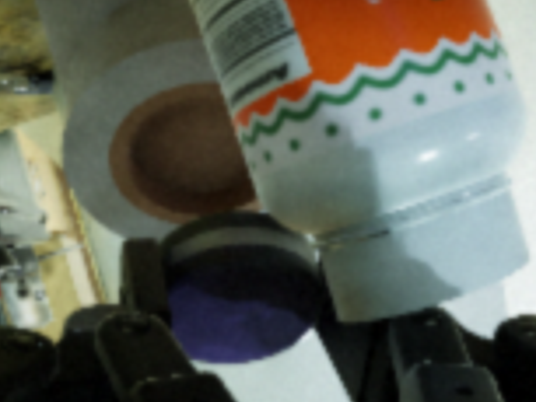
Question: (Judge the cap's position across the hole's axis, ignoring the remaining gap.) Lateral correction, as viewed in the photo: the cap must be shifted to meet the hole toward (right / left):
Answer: Left
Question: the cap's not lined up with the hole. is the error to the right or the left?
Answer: to the right
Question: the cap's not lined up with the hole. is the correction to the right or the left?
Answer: to the left
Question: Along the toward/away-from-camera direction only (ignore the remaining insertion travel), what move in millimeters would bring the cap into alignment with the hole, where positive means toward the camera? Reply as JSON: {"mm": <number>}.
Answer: {"mm": 5.9}
